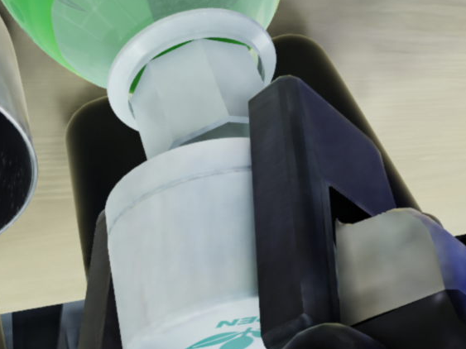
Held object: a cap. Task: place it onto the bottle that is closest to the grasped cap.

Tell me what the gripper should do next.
Swing the cap's tail end 5° to the right, pivoting on its leading end. Move the cap 4.0 mm to the right and 11.6 mm away from the viewer. Then push it straight on.

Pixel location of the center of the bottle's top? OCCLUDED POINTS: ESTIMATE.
x=224, y=162

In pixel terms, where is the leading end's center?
x=210, y=198

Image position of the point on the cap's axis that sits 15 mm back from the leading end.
x=232, y=296

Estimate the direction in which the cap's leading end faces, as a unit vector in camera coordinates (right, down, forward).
[-0.23, -0.84, 0.48]
